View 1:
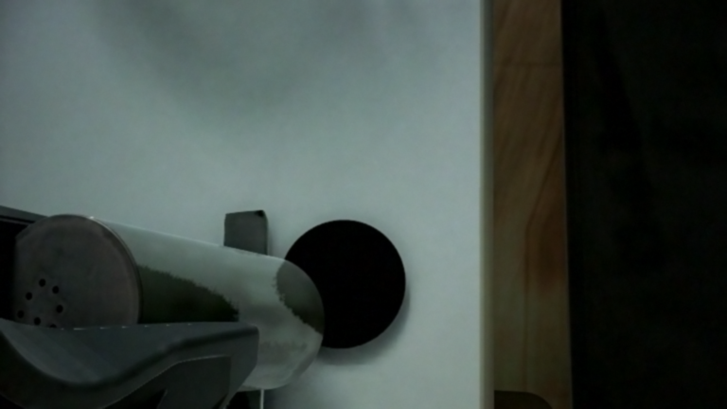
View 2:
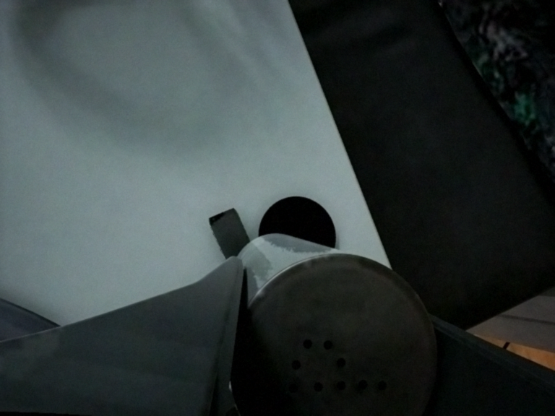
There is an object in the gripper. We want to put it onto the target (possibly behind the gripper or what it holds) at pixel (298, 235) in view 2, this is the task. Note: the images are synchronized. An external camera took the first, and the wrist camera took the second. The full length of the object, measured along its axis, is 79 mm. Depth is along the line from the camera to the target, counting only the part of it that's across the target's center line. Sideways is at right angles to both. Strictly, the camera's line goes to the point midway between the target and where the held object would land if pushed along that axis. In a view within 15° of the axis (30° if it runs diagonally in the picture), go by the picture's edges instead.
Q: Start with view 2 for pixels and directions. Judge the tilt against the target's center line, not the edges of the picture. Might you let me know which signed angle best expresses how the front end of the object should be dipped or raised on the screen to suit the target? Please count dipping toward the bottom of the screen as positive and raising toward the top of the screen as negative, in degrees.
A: +7°
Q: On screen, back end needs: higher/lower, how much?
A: Higher, 7°
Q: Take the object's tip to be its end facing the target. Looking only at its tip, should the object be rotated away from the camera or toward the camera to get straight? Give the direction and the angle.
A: Toward the camera, 8°
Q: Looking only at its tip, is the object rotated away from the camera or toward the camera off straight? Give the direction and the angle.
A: Away from the camera, 8°
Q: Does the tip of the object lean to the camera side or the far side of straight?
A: It leans to the far side, by 8°.
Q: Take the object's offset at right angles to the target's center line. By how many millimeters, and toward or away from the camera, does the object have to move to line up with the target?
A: 14 mm away from the camera.
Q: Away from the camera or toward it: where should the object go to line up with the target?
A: Away from it
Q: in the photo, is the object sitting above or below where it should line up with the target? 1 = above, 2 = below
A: 2
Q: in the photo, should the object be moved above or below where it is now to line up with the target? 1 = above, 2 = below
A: 1
